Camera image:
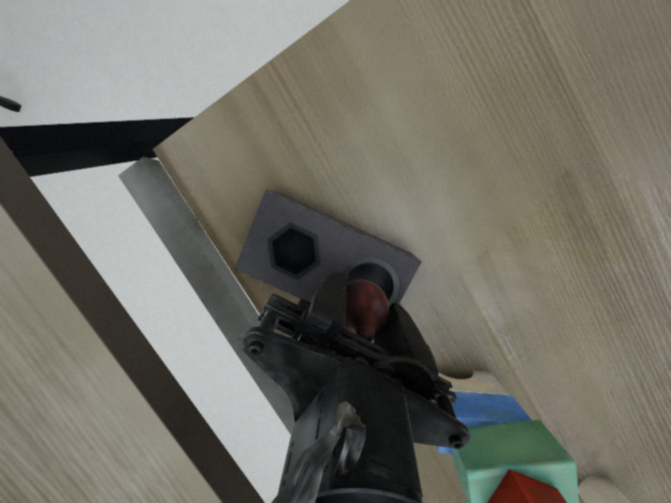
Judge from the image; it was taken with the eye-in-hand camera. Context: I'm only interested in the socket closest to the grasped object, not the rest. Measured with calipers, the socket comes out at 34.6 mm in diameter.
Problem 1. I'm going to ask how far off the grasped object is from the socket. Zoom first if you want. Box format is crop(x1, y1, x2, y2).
crop(300, 220, 430, 350)
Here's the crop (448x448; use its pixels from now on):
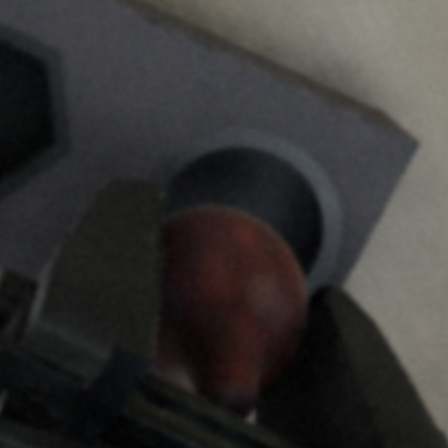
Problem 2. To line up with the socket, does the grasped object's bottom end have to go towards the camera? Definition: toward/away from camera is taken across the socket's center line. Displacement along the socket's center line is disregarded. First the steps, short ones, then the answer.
Leading end at [208, 275], socket at [238, 228]
Gap along the axis ≈ 23.6 mm
Pushed straight in, it lands at [207, 236]
Its miss has a component of 6.0 px away from the camera
Scale that way ≈ 4.64 px/mm
Offset = 6.0 / 4.64 = 1.3 mm
Answer: yes
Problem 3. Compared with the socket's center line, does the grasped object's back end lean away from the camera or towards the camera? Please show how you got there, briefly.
Leading end at [208, 275]
30 mm back along its center line: [222, 368]
If it were straight, that would be at [209, 343]
The difference has a component of 26.8 px away from the camera
At about 6.24 px/mm, that's 26.8 / 6.24 = 4.3 mm
Its back end leans asin(4.3 / 30) = 8° that way, so its leading end points towards the camera
Answer: away
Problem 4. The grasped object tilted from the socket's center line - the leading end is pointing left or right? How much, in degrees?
left, 3 degrees
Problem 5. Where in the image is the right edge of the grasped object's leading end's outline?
[288, 268]
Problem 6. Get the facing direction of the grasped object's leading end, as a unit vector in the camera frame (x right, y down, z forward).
[0.02, -0.30, 0.95]
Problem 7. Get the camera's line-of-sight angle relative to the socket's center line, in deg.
17 degrees
